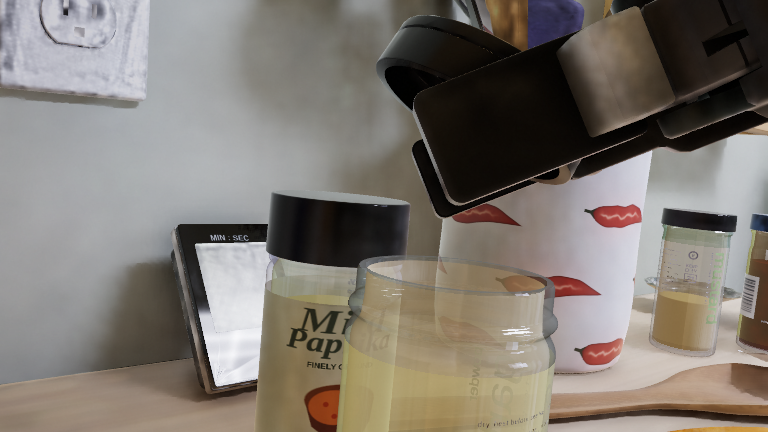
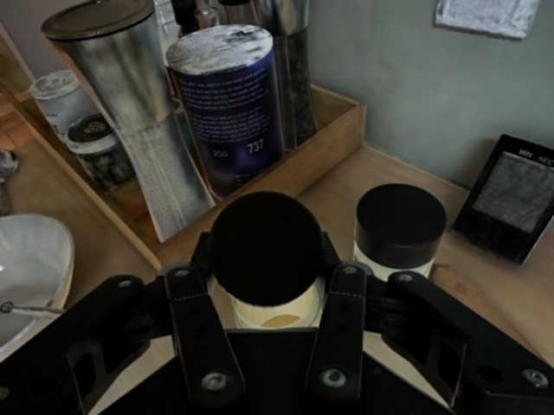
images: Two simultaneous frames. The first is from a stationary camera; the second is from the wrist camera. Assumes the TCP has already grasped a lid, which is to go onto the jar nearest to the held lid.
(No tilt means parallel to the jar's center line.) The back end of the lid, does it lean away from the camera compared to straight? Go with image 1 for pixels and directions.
Yes
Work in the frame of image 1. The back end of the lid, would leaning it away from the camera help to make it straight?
No
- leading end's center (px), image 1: (469, 125)
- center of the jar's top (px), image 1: (455, 271)
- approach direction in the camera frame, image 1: [-0.09, 0.99, 0.09]
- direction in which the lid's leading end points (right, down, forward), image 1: [-0.53, 0.85, -0.06]
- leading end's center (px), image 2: (265, 250)
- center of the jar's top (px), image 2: (273, 289)
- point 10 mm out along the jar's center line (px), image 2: (271, 279)
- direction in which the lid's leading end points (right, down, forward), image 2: [-0.08, 0.30, 0.95]
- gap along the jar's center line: 33.3 mm
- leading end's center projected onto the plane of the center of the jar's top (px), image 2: (273, 289)
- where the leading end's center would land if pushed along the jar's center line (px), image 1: (454, 271)
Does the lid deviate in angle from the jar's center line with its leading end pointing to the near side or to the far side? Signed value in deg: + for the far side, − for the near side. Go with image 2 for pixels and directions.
28
